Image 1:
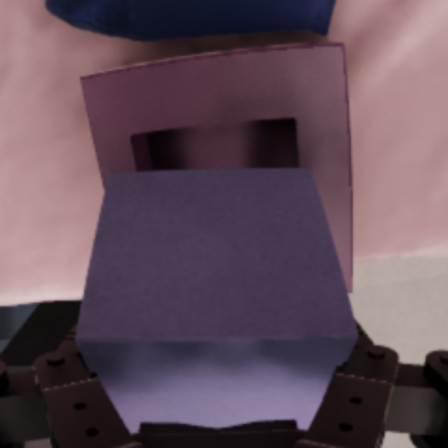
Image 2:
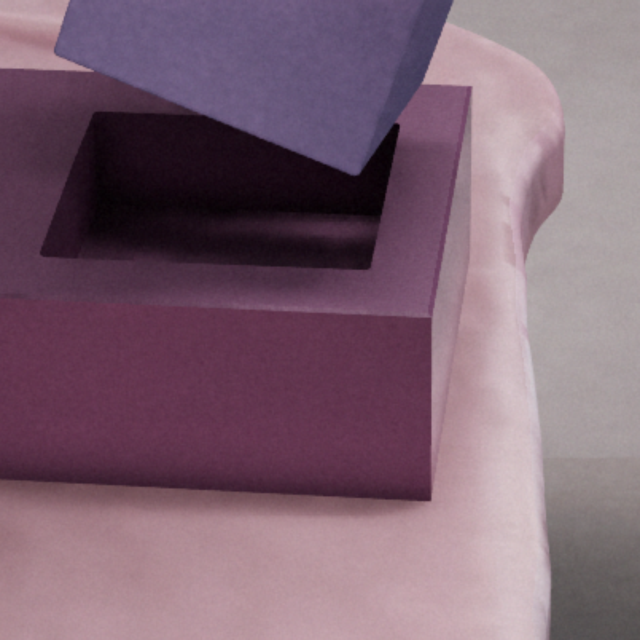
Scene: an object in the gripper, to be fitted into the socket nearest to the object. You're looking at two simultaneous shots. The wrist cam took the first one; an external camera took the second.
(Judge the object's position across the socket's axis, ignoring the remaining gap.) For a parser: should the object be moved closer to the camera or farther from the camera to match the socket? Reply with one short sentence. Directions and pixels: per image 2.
It should be moved farther from the camera.
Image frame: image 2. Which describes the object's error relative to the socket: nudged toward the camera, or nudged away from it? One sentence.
It's nudged toward the camera.
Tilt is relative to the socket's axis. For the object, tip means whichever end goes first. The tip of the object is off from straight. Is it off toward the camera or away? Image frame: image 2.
toward
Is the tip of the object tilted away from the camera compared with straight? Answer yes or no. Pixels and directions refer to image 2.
no
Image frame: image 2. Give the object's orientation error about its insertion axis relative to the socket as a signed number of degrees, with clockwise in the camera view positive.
8°
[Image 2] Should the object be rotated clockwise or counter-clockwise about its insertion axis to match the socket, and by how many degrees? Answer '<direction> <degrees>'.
counter-clockwise 8
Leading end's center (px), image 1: [211, 241]
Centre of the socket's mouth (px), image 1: [221, 203]
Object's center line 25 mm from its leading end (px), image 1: [213, 289]
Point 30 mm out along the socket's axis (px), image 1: [211, 231]
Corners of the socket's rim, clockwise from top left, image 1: [129, 134], [296, 116], [305, 269], [158, 276]
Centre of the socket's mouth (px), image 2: [225, 187]
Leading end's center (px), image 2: [242, 71]
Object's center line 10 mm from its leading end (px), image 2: [257, 30]
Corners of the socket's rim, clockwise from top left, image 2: [92, 111], [400, 123], [369, 271], [38, 256]
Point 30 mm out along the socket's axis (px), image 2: [222, 66]
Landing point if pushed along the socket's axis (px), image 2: [245, 190]
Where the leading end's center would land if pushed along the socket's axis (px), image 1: [220, 213]
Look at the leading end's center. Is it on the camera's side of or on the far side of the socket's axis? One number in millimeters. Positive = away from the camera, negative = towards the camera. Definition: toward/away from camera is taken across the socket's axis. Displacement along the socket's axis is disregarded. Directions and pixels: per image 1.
+5
